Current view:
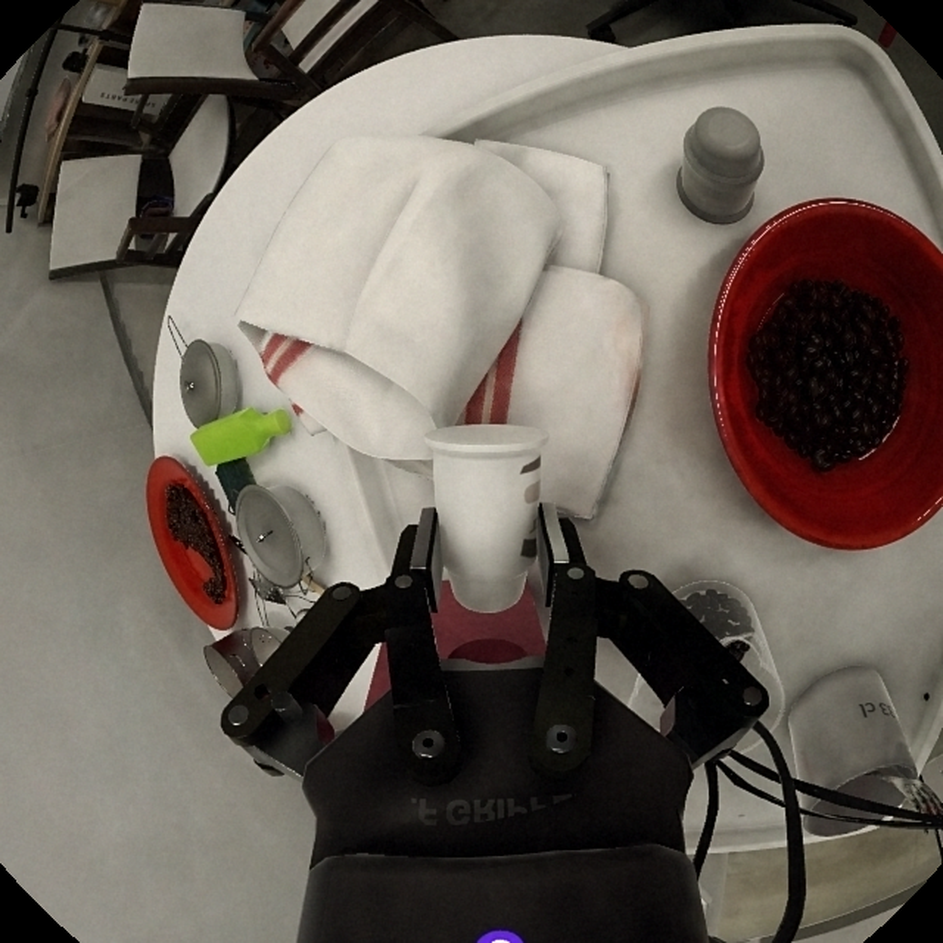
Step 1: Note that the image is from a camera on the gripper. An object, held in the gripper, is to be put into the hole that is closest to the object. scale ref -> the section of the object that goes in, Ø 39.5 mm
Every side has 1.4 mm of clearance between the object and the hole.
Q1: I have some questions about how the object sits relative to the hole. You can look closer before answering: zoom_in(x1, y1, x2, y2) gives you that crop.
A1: zoom_in(270, 280, 780, 790)
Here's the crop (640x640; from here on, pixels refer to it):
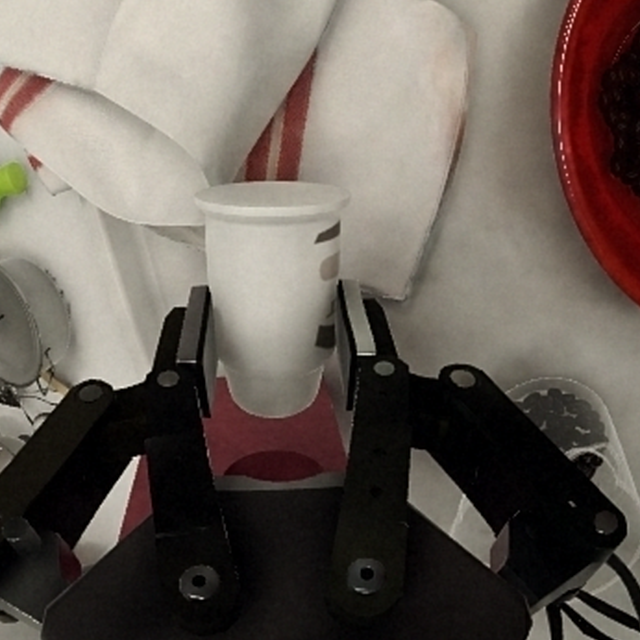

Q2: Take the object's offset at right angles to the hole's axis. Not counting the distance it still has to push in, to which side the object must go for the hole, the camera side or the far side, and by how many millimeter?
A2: To the far side, 10.6 mm.

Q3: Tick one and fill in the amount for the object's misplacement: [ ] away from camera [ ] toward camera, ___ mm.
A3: Toward camera, 10.6 mm

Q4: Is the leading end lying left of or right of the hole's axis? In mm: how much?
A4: 0.8 mm right

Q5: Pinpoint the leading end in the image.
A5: (274, 402)

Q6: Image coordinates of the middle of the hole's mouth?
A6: (274, 481)

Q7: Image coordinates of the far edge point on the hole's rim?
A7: (273, 450)

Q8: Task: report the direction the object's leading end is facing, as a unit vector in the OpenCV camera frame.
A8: [0.02, 0.97, 0.25]

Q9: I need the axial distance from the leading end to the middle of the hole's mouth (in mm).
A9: 44.6

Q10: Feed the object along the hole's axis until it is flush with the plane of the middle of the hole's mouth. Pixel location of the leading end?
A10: (277, 498)
